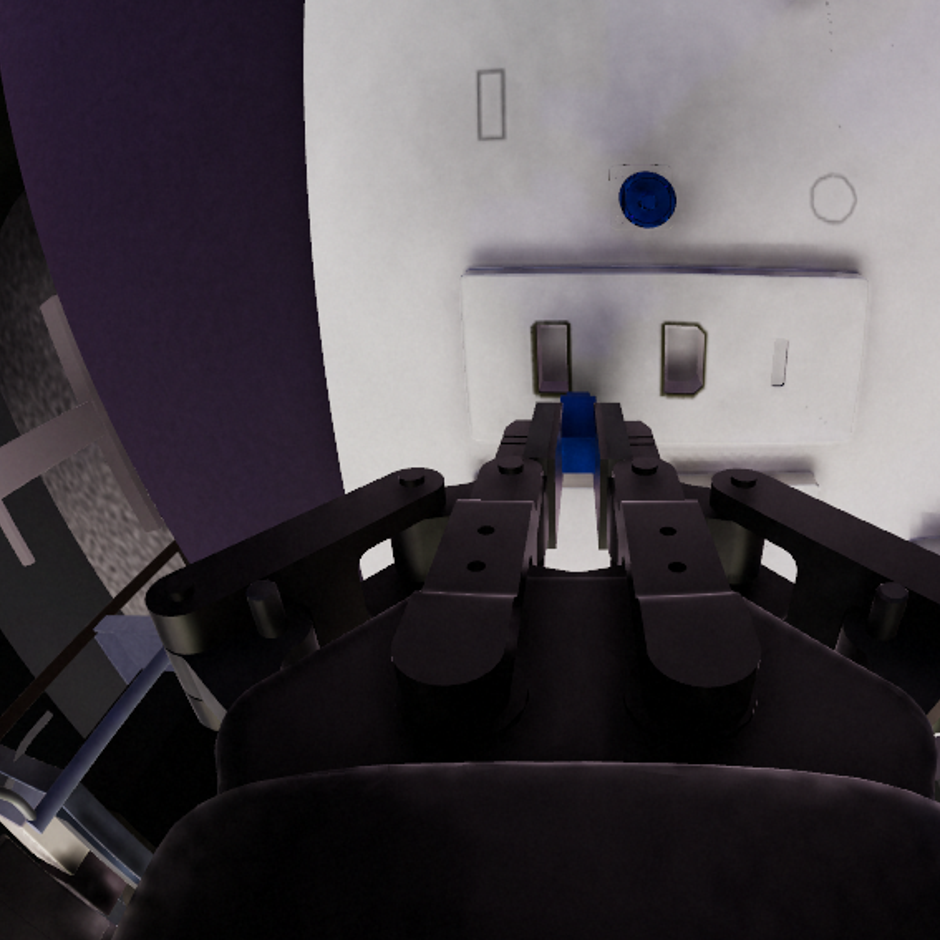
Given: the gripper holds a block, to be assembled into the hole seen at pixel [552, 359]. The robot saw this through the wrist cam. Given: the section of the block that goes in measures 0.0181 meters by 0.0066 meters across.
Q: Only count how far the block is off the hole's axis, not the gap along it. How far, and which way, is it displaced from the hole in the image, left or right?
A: 11.3 mm right

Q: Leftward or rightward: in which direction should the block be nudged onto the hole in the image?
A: Leftward

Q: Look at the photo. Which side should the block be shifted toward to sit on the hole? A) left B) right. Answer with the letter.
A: A

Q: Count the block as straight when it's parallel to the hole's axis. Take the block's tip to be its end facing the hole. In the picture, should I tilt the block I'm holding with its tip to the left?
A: No

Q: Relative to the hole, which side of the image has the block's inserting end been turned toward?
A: Left

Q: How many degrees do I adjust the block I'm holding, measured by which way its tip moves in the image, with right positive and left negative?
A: 2.6°

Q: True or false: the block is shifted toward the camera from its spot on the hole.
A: False

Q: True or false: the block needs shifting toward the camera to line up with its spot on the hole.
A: True

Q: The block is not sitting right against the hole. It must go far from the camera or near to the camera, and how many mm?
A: Near to the camera, by 15.1 mm.

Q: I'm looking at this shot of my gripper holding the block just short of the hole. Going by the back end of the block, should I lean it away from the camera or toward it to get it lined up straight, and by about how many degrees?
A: Away from the camera, 5.3°

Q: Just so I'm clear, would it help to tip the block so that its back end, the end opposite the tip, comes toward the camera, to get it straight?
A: No

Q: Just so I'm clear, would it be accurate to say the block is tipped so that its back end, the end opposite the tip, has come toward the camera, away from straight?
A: Yes
